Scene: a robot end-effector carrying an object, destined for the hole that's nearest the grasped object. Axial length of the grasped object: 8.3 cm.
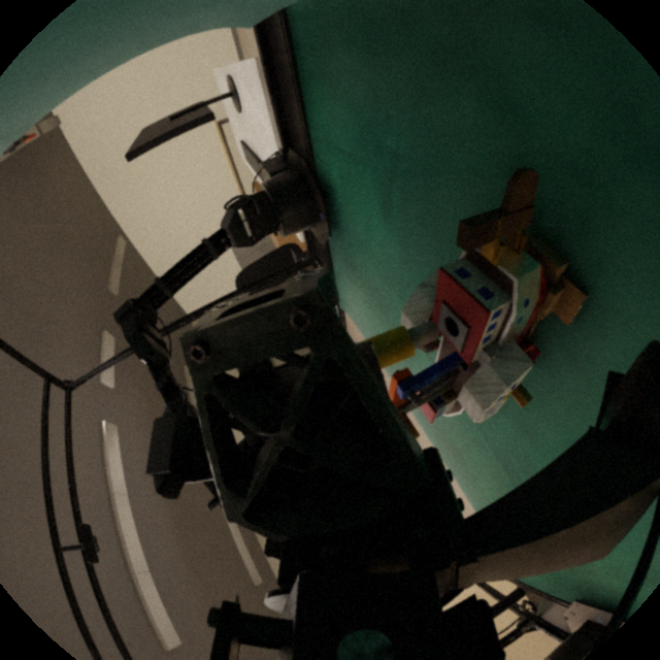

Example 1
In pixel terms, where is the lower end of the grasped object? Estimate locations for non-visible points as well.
(435, 329)

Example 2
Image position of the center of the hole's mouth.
(451, 326)

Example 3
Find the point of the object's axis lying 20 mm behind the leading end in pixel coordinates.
(409, 339)

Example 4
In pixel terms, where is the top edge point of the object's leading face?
(431, 320)

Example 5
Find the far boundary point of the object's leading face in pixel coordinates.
(433, 330)

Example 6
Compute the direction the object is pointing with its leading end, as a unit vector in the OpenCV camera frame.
[0.93, -0.36, -0.02]

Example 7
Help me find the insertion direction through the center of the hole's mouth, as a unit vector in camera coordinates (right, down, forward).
[0.89, -0.43, 0.14]

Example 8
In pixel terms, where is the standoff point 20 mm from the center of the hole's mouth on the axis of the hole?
(428, 340)

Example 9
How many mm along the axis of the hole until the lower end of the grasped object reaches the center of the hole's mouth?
6.6 mm

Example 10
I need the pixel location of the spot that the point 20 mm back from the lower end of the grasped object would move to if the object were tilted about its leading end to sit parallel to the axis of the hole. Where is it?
(411, 342)

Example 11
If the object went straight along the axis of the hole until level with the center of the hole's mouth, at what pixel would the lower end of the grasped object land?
(442, 325)

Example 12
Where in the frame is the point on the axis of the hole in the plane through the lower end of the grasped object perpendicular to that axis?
(444, 331)

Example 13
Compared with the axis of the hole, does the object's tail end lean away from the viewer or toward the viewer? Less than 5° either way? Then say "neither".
away

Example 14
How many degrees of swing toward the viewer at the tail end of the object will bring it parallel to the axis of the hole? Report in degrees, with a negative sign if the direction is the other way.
+8

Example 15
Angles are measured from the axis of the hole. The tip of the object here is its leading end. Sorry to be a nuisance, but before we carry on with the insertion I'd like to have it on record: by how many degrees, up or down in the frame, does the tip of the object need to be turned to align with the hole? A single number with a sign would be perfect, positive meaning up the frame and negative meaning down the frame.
+6°

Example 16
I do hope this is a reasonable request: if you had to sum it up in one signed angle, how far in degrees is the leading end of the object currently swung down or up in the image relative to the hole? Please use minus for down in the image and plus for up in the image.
-6°

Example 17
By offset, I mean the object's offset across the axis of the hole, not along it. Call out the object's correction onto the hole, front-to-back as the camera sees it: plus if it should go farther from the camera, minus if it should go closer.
-9.7 mm

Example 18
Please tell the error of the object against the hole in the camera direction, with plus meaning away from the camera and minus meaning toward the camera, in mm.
+9.7 mm
